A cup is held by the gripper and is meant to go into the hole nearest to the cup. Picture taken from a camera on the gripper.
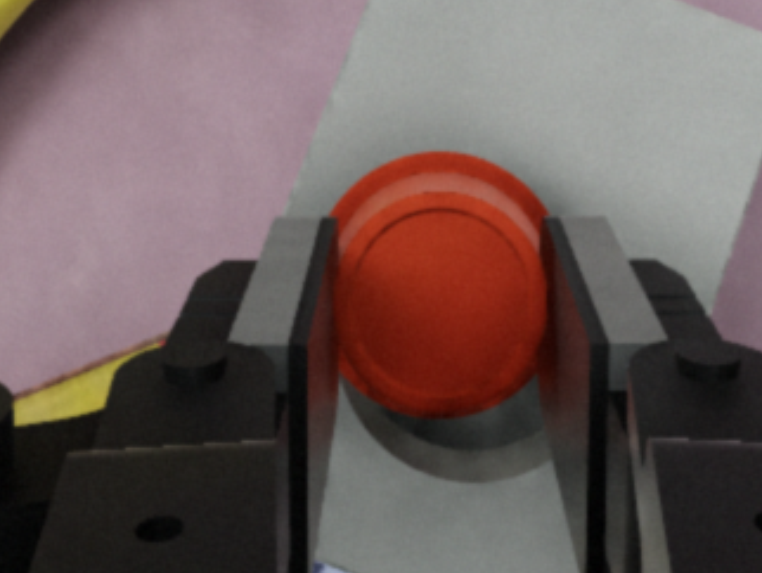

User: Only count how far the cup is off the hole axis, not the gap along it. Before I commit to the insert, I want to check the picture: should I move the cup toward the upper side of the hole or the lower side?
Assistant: Move it toward the lower side in the picture.
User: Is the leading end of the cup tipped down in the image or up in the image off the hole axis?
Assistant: Down
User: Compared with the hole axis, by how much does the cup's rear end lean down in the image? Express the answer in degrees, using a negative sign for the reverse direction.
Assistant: -2
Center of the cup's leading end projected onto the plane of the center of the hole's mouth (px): (439, 279)
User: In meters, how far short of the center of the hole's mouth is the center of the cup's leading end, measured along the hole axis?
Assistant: Hard to tell when looking along the axis: probably 0.000 to 0.010 m. A look from the side would settle it.
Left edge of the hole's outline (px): (334, 334)
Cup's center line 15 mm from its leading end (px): (439, 291)
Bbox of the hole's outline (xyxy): [334, 191, 615, 482]
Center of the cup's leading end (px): (439, 281)
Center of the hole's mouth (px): (474, 334)
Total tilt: 2°
